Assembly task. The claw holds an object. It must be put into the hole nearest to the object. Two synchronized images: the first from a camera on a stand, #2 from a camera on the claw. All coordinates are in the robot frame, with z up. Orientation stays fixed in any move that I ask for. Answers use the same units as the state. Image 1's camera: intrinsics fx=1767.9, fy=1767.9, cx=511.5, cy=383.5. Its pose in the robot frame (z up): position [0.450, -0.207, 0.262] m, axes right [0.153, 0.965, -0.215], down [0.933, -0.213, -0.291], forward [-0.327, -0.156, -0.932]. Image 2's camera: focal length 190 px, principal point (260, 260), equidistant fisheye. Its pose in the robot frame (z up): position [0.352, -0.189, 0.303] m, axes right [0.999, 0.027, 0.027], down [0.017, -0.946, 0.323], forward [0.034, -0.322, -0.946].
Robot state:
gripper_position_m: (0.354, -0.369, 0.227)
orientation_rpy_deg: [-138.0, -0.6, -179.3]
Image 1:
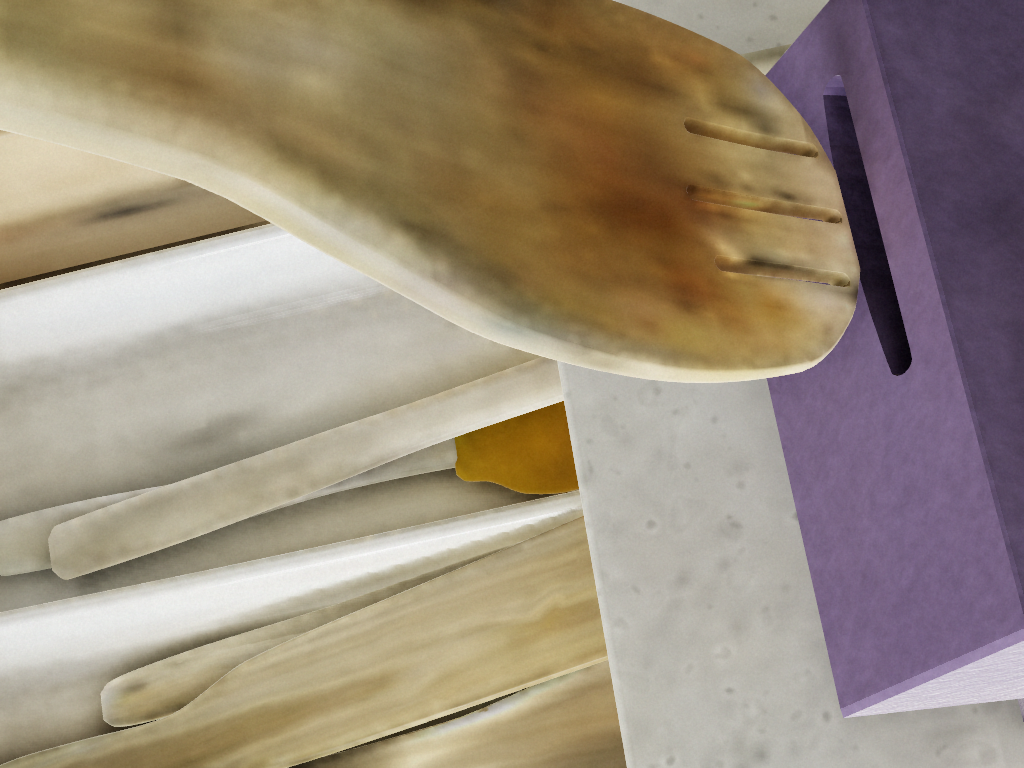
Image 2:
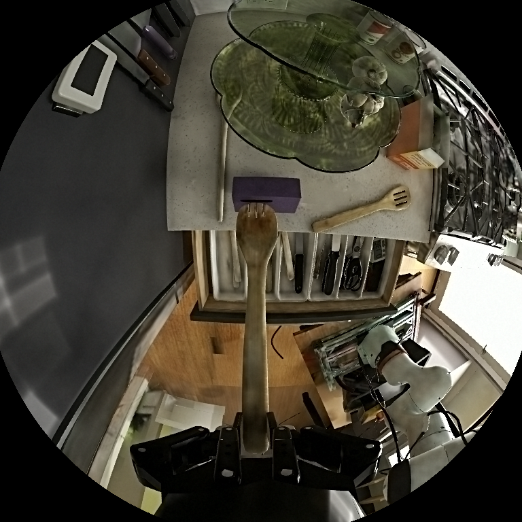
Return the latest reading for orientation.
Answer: [-138.0, -0.6, -179.3]
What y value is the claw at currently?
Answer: -0.369
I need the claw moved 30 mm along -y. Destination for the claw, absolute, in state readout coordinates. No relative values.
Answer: (0.354, -0.399, 0.227)
